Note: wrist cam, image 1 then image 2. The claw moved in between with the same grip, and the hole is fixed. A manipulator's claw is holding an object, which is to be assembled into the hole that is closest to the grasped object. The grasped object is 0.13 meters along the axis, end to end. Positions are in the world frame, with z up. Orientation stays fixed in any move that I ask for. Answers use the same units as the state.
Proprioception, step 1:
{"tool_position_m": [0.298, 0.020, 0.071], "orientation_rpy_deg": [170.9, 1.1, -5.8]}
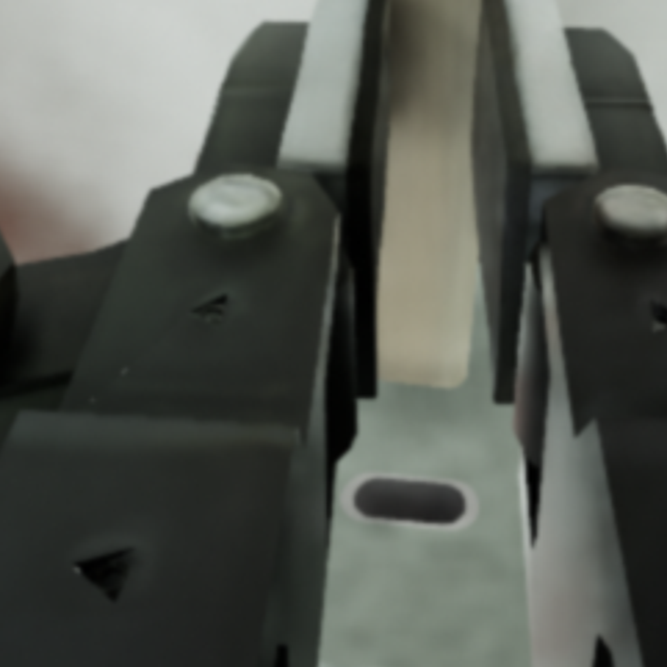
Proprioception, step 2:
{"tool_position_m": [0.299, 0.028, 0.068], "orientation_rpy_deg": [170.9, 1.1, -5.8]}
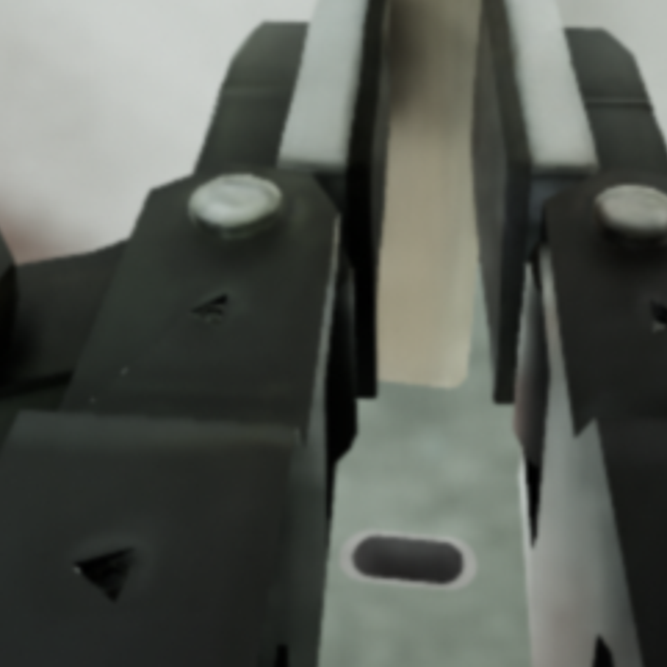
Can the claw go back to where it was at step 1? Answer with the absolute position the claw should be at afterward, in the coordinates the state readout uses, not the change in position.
[0.298, 0.020, 0.071]
